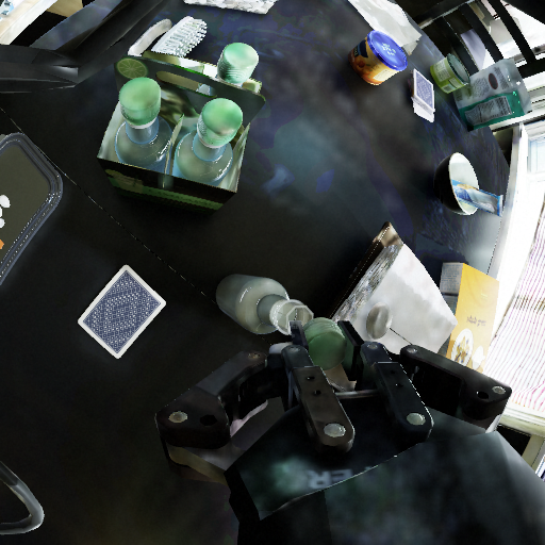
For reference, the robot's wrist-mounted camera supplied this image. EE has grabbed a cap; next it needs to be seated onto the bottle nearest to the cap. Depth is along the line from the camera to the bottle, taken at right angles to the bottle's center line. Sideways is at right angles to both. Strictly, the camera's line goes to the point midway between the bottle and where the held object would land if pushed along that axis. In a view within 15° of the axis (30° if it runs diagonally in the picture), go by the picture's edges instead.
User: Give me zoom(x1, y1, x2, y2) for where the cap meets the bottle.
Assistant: zoom(270, 280, 380, 390)
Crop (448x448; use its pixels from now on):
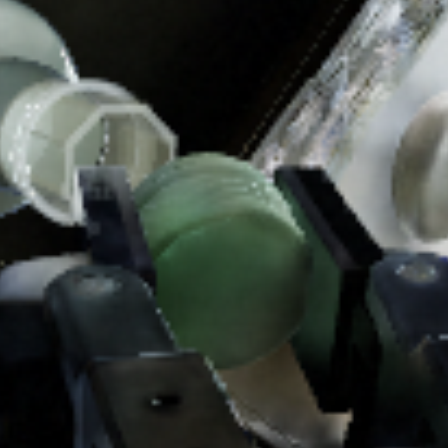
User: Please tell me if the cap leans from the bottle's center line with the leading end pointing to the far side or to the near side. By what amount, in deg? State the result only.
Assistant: 14° to the far side
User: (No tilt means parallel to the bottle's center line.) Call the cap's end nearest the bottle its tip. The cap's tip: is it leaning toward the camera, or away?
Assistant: away
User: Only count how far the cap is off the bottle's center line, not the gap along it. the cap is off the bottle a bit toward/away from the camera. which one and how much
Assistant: away, 10 mm
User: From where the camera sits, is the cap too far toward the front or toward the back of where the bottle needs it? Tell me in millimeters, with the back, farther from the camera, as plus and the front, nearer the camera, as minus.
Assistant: +10 mm
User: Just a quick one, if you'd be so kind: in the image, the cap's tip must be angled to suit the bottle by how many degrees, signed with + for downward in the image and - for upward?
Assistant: +19°
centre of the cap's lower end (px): (200, 231)
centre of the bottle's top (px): (120, 167)
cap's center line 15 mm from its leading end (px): (219, 278)
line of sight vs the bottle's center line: 30°
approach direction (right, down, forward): [-0.38, -0.03, 0.93]
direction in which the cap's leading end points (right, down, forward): [-0.02, -0.22, 0.98]
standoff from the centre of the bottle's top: 12 mm
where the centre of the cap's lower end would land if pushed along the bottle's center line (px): (159, 213)
